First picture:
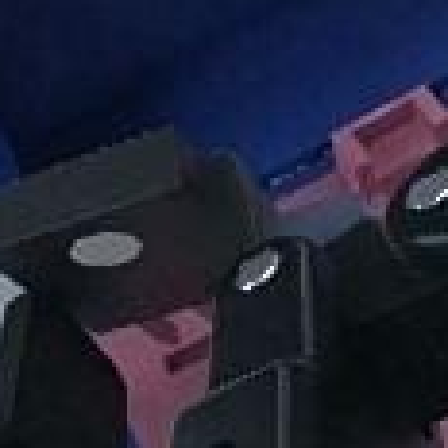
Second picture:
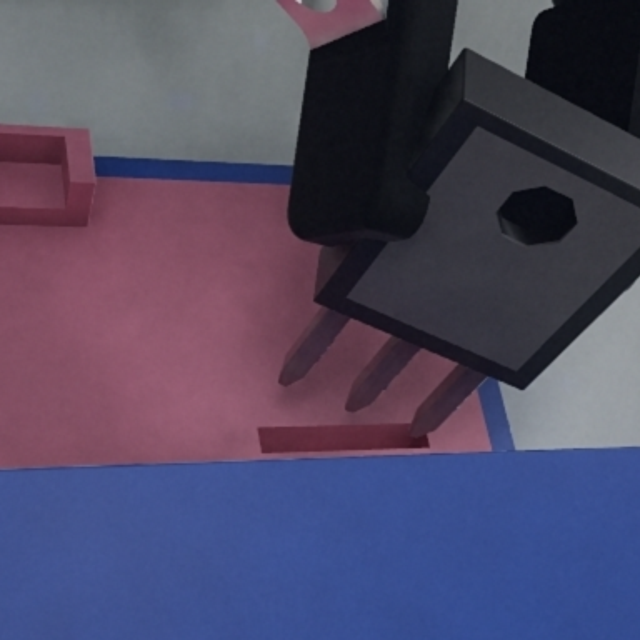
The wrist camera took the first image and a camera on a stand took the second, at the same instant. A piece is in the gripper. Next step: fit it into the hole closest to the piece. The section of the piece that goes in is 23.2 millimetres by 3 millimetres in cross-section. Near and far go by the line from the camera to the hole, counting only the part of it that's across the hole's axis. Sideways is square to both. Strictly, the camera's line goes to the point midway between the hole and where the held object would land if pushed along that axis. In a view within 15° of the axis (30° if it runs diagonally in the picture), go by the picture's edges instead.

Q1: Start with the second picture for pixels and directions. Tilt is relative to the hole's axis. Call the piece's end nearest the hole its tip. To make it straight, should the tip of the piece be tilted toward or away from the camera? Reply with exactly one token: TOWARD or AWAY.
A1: AWAY

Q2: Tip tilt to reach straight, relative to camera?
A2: 11° away from the camera.

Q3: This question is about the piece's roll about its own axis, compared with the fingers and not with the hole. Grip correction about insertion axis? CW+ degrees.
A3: -16°

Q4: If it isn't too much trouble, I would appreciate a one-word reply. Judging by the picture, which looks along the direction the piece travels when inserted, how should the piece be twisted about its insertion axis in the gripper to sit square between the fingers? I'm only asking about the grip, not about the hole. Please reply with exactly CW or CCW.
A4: CCW

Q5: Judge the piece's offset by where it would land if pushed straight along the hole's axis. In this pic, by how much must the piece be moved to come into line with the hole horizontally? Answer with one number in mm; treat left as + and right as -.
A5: -1.7 mm

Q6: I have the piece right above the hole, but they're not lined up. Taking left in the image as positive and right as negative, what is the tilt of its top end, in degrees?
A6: -7°

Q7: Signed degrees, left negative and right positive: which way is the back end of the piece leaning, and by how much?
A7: +7°

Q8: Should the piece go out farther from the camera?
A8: No

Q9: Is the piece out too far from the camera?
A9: Yes

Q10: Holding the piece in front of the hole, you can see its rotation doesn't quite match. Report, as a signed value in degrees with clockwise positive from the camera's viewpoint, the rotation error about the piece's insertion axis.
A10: +18 degrees
